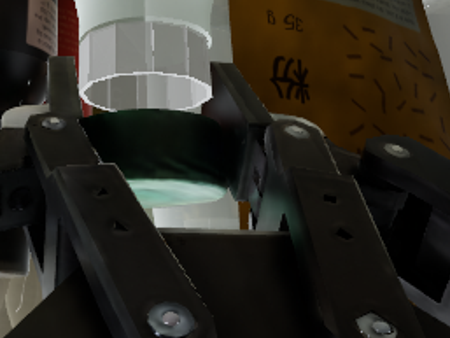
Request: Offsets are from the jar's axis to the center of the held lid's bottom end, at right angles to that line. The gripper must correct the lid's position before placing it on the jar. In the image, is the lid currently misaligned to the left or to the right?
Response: To the left
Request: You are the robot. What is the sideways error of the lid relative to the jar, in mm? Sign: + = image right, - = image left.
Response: -0.8 mm
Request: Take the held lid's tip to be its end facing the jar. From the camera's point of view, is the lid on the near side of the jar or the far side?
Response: The far side.
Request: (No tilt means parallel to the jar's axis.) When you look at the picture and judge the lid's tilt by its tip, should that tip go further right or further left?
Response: The tip should go further right.
